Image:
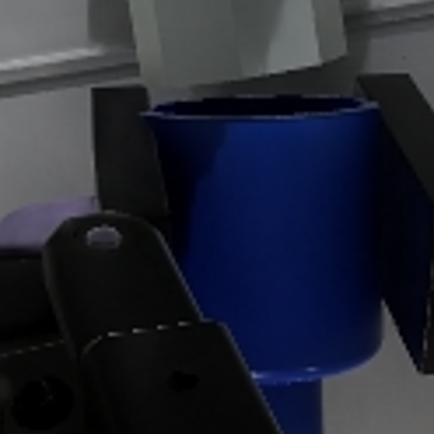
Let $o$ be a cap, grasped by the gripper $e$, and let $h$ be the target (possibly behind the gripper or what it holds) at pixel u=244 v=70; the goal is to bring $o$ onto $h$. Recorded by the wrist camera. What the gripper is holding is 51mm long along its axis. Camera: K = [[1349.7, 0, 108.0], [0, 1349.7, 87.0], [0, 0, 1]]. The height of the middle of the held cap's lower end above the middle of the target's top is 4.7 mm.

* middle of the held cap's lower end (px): (257, 105)
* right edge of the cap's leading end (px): (382, 101)
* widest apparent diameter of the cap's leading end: 242 px
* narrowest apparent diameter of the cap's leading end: 24 px
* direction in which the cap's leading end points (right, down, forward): [-0.04, -1.00, -0.08]
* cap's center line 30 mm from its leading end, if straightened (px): (294, 339)
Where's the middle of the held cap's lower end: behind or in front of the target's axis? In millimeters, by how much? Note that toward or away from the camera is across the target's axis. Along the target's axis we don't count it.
Unclear from this view: probably between 8.0 mm in front and 16.0 mm behind. A closer look or another angle would help.
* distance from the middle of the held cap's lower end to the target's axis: 2.7 mm
